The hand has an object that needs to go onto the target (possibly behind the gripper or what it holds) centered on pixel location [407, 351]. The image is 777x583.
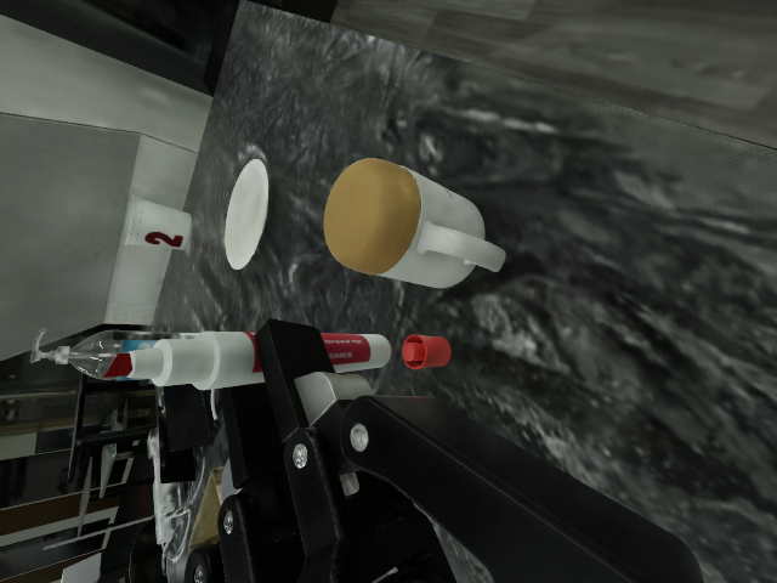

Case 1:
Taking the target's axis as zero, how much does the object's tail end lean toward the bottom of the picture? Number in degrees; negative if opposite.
+1
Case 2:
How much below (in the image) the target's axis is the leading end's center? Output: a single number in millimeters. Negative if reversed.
-0.8
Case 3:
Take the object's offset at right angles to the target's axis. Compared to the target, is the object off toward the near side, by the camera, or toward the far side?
Toward the far side, 8.4 mm.
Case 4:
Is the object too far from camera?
Yes
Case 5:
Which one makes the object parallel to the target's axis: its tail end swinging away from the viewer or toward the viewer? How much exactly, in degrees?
15° away
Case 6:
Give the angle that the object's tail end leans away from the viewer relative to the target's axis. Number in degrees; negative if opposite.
-15
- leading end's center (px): (378, 350)
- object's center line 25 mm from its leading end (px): (348, 352)
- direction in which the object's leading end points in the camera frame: [0.53, 0.12, 0.84]
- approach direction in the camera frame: [0.73, 0.11, 0.68]
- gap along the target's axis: 13.7 mm
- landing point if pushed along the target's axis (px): (396, 350)
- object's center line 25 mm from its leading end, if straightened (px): (338, 351)
